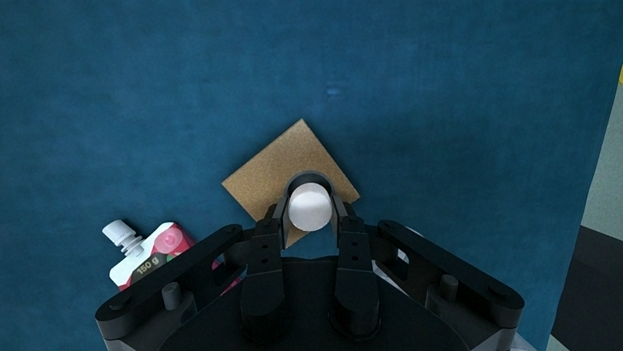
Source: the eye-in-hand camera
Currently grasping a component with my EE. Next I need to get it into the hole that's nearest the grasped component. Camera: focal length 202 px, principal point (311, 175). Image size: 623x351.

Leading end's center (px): (309, 201)
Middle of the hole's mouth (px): (309, 195)
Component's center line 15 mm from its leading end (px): (310, 208)
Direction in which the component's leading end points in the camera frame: [-0.02, -0.24, 0.97]
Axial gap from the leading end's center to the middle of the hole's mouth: 0.8 mm
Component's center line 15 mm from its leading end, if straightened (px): (309, 209)
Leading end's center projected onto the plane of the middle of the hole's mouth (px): (309, 201)
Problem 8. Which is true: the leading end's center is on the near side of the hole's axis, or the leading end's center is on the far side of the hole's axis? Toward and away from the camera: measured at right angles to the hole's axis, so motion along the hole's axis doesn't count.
Far side
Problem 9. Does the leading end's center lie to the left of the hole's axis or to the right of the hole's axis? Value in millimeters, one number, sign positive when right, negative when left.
+0.3
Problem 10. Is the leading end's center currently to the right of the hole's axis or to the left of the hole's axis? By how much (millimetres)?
0.3 mm right
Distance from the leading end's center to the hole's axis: 5.1 mm
